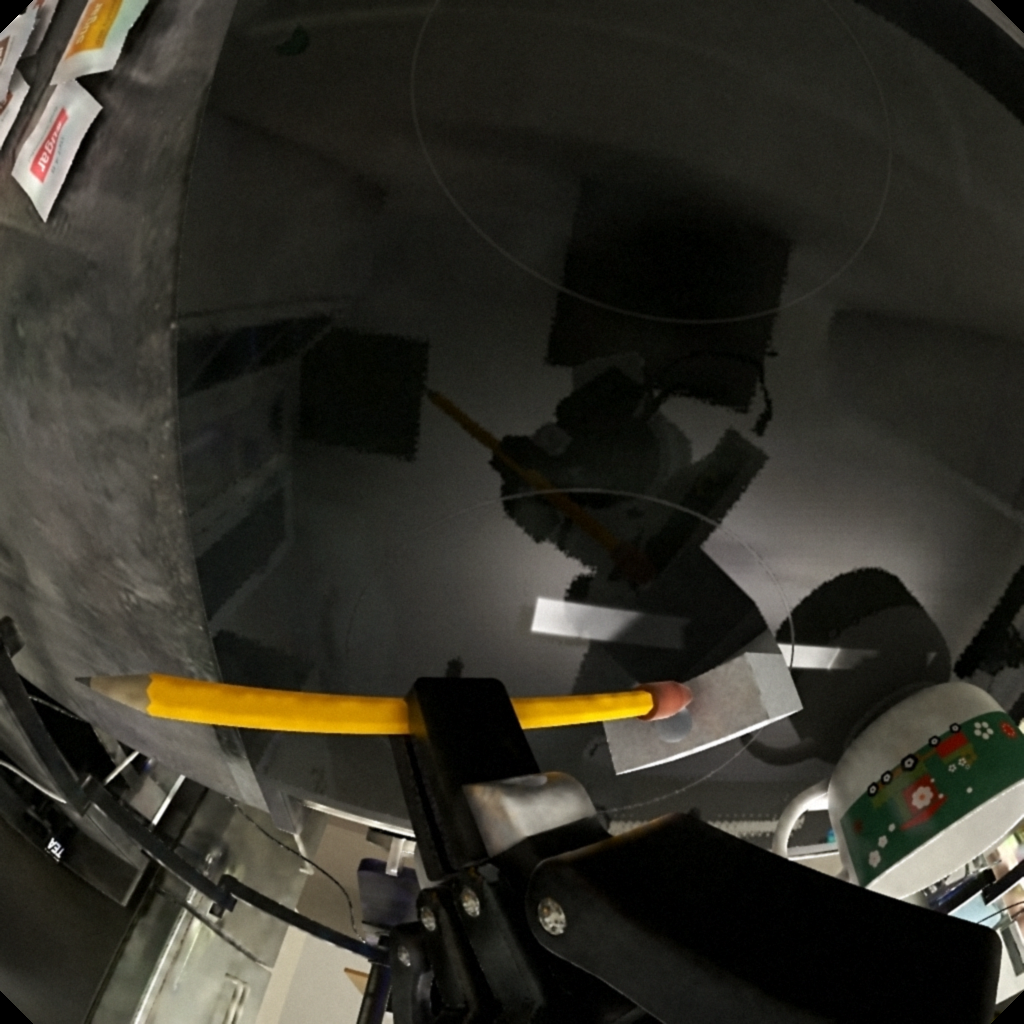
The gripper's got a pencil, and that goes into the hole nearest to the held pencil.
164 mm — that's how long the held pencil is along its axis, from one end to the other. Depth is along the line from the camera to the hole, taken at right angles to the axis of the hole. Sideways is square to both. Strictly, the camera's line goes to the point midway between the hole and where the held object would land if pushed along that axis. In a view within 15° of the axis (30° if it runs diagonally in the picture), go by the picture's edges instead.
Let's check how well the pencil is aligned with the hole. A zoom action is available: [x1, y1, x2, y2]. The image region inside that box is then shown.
[540, 590, 740, 790]
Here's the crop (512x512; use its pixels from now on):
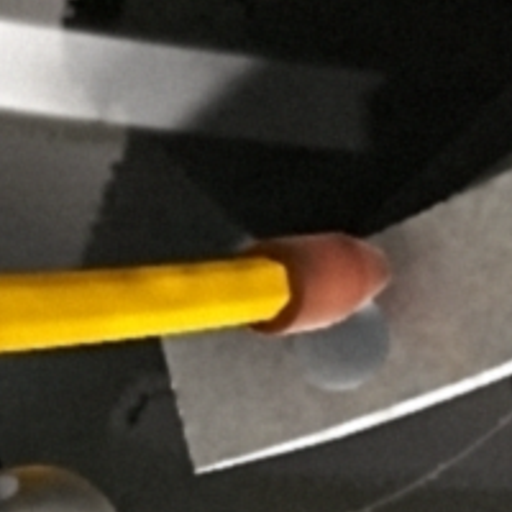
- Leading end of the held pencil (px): (367,274)
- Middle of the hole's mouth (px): (341,343)
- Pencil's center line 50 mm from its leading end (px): (100,305)
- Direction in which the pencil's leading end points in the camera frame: [0.80, 0.21, 0.57]
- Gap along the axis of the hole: 1.5 mm
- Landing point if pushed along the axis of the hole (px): (373,273)
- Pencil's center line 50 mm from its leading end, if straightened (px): (125,288)
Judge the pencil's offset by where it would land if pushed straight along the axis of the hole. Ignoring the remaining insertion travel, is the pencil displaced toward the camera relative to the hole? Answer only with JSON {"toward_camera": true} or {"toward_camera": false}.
{"toward_camera": true}
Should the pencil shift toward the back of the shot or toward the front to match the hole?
Toward the back
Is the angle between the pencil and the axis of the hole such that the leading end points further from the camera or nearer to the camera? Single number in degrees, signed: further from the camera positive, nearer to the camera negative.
-4
